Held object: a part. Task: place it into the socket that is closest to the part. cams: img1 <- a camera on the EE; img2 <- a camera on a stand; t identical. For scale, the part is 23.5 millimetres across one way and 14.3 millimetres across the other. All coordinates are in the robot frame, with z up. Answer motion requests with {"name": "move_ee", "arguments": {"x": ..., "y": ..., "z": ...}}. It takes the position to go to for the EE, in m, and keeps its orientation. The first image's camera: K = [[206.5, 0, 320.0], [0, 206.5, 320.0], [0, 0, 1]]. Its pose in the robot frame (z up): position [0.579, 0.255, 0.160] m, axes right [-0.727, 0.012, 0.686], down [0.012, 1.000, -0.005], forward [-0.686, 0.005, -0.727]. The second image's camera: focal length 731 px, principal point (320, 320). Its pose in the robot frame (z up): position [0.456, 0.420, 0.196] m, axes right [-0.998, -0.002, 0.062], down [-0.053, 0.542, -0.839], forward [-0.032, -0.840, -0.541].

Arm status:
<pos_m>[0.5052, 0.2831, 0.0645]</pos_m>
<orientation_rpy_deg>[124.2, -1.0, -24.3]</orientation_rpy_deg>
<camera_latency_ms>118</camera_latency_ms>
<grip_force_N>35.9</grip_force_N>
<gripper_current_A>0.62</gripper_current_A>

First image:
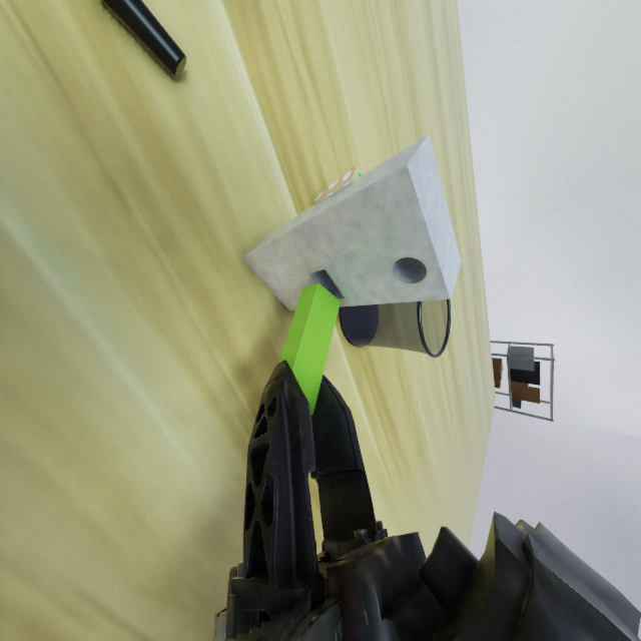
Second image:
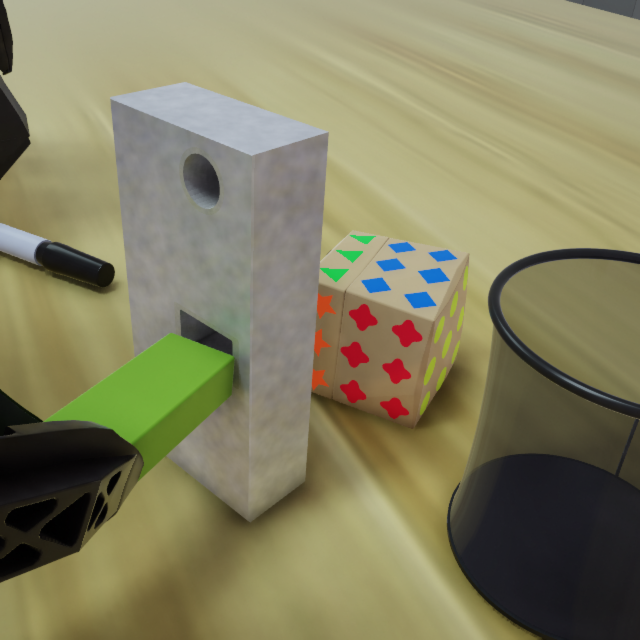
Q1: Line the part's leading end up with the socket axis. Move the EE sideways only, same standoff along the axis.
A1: {"name": "move_ee", "arguments": {"x": 0.5072, "y": 0.2813, "z": 0.0680}}
